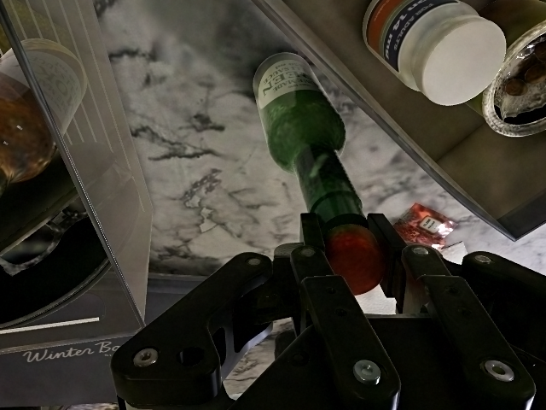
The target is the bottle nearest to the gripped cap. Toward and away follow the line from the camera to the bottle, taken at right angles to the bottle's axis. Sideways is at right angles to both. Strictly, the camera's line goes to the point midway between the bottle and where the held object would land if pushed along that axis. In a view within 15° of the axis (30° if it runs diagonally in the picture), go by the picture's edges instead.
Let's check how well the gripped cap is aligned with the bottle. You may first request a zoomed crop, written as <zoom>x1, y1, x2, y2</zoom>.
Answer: <zoom>300, 180, 410, 290</zoom>
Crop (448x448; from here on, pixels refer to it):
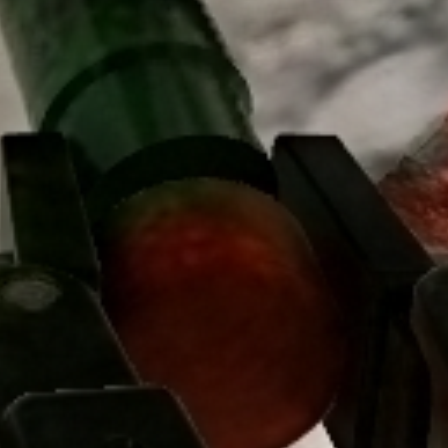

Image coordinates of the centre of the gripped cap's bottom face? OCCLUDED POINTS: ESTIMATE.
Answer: [189, 281]

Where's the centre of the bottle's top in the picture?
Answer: [178, 212]

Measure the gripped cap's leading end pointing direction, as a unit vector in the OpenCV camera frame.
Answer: [-0.01, -0.48, 0.88]

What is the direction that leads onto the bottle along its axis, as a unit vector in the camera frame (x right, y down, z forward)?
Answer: [-0.14, -0.64, 0.76]

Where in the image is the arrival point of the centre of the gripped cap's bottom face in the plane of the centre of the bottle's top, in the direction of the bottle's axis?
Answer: [164, 219]

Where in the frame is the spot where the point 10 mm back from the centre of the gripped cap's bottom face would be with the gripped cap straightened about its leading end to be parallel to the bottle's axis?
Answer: [218, 355]

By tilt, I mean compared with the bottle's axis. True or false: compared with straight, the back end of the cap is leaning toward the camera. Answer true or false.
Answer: true

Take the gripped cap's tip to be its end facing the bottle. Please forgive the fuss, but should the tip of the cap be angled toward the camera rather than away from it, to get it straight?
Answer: Yes

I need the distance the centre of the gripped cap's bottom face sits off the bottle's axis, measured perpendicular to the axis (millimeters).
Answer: 1.7
